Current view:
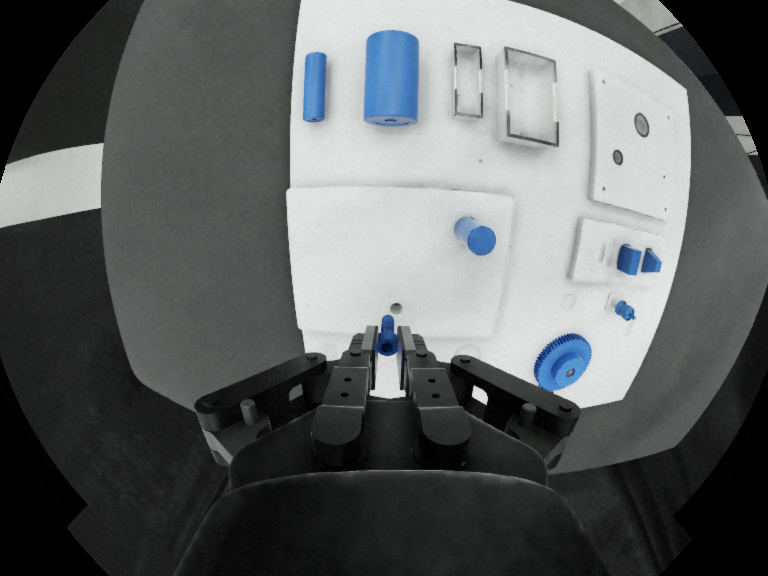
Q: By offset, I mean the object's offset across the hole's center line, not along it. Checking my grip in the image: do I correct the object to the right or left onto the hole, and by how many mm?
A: Right, 5.2 mm
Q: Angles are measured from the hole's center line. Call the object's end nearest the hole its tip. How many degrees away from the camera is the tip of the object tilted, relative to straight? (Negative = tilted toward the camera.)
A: -5°
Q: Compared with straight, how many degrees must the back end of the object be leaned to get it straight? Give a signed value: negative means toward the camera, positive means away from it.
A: -5°
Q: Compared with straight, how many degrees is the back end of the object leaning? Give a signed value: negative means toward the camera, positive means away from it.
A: +5°
